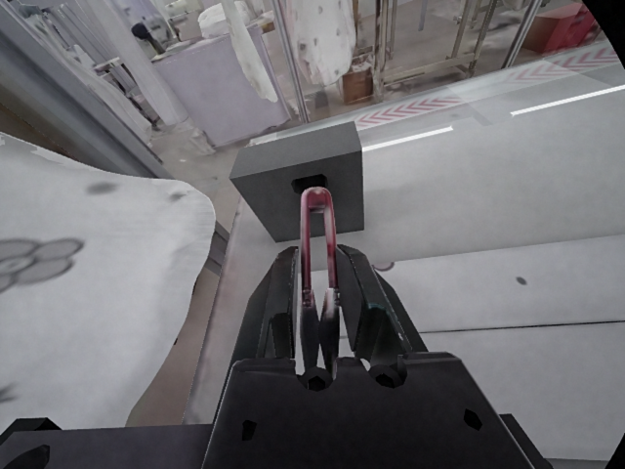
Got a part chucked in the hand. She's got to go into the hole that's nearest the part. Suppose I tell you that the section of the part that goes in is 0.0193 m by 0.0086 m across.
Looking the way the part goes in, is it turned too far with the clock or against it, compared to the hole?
With it
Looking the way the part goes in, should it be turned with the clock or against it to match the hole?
Against it
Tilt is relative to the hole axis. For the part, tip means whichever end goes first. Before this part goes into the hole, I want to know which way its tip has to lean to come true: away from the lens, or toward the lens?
Away from the lens
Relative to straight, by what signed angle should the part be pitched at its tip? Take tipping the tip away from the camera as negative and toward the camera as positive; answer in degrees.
-11.3°
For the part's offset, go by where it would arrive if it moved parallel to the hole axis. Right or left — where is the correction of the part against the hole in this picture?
Left
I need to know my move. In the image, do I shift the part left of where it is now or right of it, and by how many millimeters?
Left of it, 4.1 mm
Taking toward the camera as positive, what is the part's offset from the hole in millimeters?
2.8 mm
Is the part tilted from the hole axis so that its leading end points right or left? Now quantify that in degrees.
left, 0.5 deg
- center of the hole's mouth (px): (309, 184)
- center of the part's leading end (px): (316, 189)
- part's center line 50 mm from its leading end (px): (319, 265)
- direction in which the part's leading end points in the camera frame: [-0.02, -0.91, 0.41]
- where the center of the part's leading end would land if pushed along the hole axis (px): (315, 181)
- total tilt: 11.3 deg
